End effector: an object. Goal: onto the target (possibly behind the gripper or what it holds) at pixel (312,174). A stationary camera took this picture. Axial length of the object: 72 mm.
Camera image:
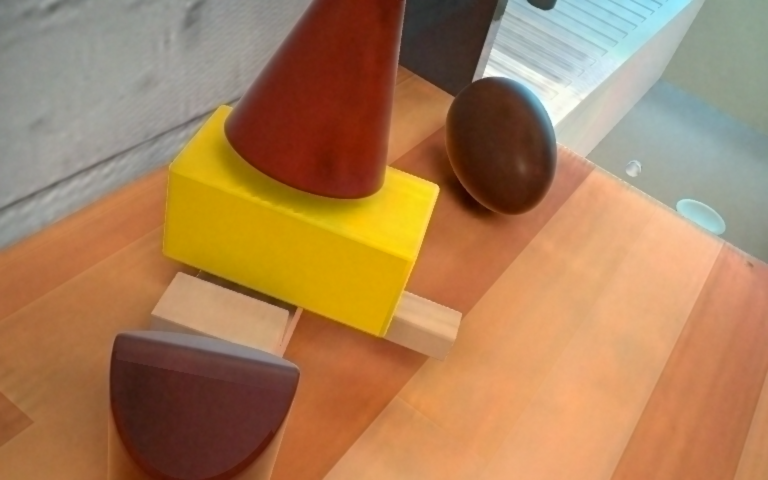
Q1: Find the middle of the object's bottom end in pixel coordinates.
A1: (305, 154)
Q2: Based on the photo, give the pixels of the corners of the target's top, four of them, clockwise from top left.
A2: (221, 101), (442, 183), (417, 259), (166, 164)
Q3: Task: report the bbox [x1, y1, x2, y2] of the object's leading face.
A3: [222, 112, 382, 201]
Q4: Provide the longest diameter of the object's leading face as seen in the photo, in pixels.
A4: 170 px
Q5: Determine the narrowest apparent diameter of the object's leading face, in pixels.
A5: 69 px
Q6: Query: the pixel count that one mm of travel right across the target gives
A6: 4.3
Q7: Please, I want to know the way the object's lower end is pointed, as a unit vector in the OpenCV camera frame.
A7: [-0.38, 0.80, 0.46]
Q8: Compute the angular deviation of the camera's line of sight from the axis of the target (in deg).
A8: 51.8 degrees
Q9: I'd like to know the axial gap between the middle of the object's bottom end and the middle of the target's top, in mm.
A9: 5.5 mm
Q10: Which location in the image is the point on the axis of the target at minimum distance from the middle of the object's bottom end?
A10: (317, 156)
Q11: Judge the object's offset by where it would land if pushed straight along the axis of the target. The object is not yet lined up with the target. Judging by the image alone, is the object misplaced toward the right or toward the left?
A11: Toward the left
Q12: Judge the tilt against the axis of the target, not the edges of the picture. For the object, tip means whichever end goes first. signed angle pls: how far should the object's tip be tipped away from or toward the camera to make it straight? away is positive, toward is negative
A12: +12.8°
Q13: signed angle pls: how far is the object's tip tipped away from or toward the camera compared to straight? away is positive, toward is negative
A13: -12.8°
